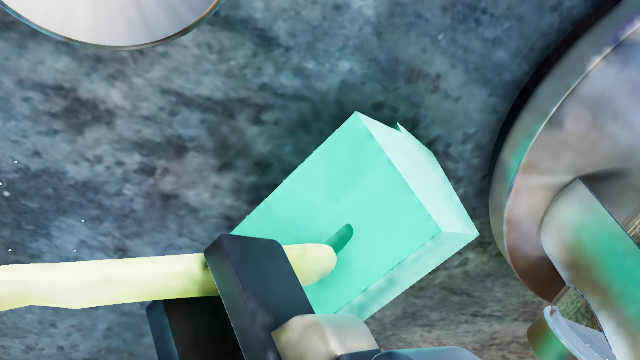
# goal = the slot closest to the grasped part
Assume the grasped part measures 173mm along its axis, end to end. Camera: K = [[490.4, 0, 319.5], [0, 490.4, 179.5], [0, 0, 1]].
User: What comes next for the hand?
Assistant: Tilt the grasped part's tail end 3° nearer to the camera, pivoting on its leading end. Move the grasped part 6 mm toward the top of the picture and 1 mm further from the camera. Then guide it straight in.
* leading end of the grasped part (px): [326, 267]
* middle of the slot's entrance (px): [329, 249]
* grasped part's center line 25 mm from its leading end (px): [275, 272]
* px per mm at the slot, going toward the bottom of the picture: 3.0
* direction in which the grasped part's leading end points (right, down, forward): [0.60, 0.08, 0.79]
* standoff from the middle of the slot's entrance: 3 mm
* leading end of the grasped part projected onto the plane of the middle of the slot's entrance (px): [331, 267]
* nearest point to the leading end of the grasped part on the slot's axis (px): [324, 249]
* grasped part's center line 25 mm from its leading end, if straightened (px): [279, 269]
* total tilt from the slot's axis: 4°
